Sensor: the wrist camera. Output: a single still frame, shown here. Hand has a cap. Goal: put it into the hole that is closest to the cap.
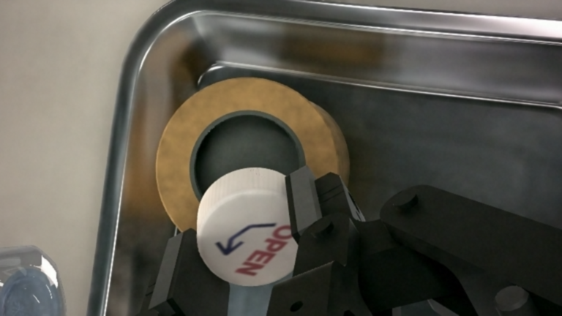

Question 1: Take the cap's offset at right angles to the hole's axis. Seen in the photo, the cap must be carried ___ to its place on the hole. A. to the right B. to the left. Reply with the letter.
B
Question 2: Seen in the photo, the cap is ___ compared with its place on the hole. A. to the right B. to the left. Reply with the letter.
A
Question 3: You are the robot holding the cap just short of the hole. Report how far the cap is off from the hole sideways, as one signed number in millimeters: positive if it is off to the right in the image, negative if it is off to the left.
+1.0 mm
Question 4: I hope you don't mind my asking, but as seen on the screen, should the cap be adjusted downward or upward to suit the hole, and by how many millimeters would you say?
Upward, 12.7 mm
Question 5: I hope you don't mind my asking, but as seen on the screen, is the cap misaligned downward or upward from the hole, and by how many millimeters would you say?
Downward, 12.7 mm
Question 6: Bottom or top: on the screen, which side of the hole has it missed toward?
bottom
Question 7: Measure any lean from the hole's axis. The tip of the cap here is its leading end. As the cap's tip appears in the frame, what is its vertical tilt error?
Tip tilted up
